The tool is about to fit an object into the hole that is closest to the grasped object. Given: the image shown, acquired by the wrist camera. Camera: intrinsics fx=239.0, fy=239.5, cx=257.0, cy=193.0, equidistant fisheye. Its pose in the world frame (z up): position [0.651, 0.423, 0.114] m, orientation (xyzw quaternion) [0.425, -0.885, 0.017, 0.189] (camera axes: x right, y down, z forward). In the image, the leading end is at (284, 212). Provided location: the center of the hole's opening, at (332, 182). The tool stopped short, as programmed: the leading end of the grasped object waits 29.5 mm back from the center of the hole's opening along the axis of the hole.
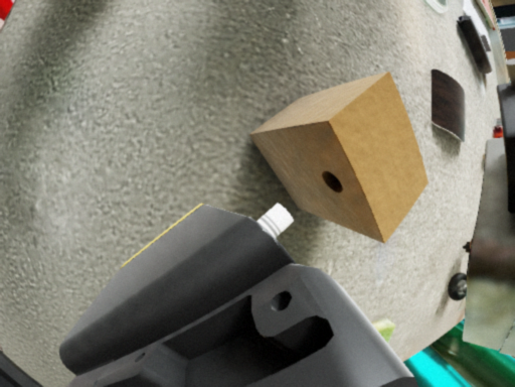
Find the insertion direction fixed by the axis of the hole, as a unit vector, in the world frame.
[0.00, -1.00, 0.00]
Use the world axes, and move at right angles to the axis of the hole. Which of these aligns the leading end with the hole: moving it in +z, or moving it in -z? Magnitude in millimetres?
2.7 mm -z
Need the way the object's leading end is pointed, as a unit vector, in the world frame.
[-0.01, -1.00, 0.00]
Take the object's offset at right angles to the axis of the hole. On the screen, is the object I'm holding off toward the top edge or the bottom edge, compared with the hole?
top
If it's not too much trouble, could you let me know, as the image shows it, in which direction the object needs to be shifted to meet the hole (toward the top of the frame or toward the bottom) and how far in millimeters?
Toward the bottom of the frame, 4.7 mm
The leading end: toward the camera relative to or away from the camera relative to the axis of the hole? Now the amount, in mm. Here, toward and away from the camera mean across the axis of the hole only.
5.5 mm toward
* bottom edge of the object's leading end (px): (293, 221)
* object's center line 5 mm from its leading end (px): (276, 220)
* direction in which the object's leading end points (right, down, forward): [0.75, -0.63, 0.19]
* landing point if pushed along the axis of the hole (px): (329, 171)
